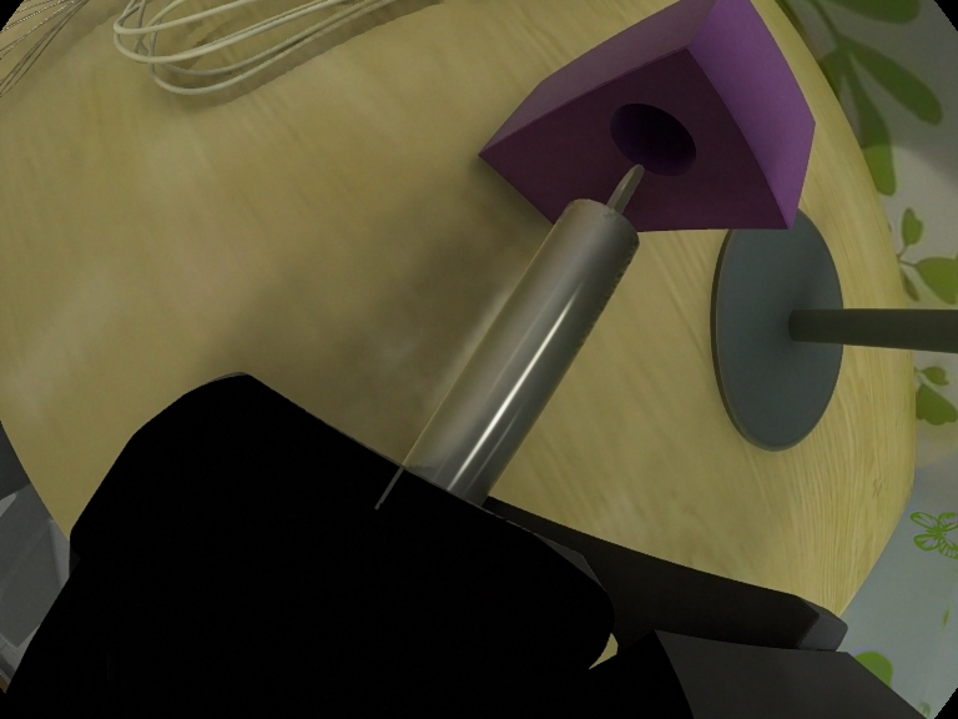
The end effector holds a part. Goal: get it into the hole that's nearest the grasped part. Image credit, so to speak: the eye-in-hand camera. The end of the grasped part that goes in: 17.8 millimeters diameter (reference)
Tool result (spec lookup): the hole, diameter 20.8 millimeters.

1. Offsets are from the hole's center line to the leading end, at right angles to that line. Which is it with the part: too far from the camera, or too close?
Too far from the camera, 8.2 mm.
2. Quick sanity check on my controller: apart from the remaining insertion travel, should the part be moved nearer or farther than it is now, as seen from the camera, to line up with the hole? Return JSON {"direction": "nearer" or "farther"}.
{"direction": "nearer"}
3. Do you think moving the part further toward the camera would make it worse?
No
